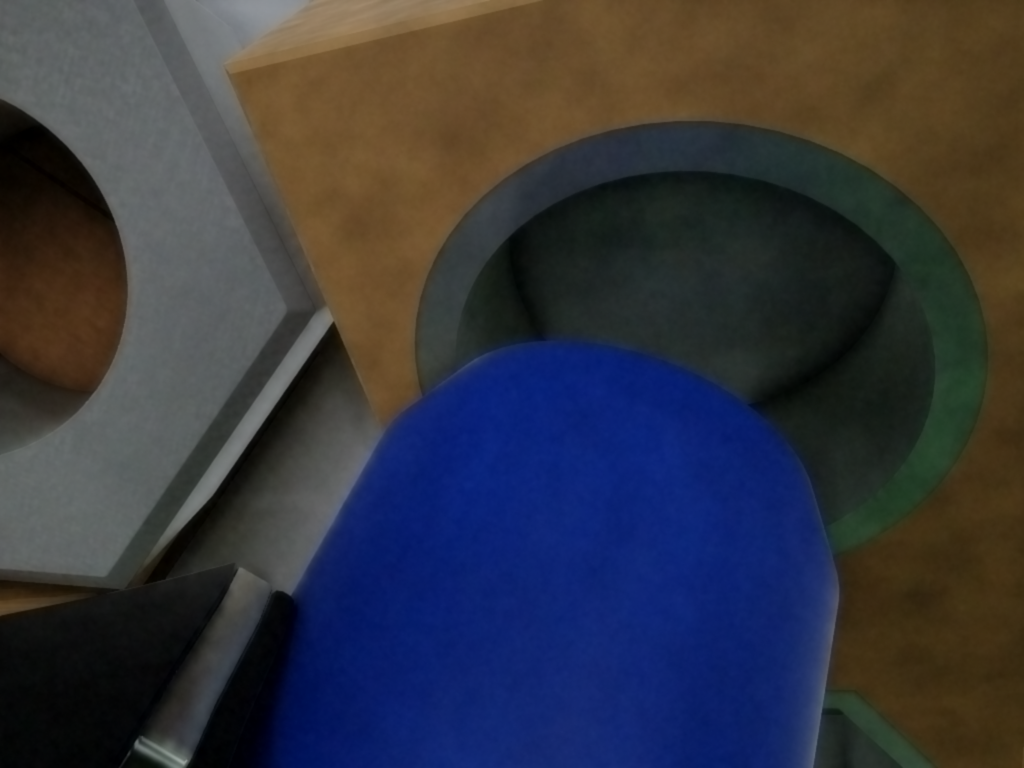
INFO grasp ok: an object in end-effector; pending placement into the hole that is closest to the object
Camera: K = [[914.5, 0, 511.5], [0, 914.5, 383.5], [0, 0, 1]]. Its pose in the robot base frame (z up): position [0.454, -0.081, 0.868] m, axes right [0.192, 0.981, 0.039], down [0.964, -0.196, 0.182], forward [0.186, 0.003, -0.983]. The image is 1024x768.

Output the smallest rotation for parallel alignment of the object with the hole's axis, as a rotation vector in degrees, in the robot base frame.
[-11, -10, 1]
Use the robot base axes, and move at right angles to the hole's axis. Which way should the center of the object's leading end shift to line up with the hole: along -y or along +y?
+y
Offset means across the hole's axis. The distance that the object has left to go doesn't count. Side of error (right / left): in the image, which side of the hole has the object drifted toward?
Left
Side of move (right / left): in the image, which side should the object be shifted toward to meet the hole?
Right
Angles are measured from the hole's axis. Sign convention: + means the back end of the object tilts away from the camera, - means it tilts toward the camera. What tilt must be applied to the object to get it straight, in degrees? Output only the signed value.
-13
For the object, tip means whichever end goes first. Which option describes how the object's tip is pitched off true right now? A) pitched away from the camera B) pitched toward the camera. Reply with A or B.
B
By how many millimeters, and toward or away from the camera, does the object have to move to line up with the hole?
5 mm toward the camera.
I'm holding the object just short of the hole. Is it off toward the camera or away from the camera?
It's off away from the camera.
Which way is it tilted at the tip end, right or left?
right
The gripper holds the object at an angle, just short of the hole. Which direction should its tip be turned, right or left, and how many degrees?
Left, 9 degrees
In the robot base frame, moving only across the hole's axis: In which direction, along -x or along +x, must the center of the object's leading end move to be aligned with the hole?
-x
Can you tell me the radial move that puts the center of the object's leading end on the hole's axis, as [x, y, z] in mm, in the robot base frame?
[-2.8, 5.4, 3.2]
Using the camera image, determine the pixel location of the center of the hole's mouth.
[681, 390]
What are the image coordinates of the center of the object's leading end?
[616, 476]
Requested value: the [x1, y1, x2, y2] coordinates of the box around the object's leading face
[436, 334, 820, 586]
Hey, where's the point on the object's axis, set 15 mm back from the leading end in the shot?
[566, 617]
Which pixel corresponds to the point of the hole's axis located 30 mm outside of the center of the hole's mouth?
[656, 643]
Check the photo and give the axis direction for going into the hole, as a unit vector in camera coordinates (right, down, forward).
[0.20, -0.59, 0.78]
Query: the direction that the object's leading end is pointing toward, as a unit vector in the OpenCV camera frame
[0.35, -0.72, 0.60]
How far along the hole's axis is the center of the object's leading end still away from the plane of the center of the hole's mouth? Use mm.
8 mm
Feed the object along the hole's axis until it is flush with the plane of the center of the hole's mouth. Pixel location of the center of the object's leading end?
[625, 421]
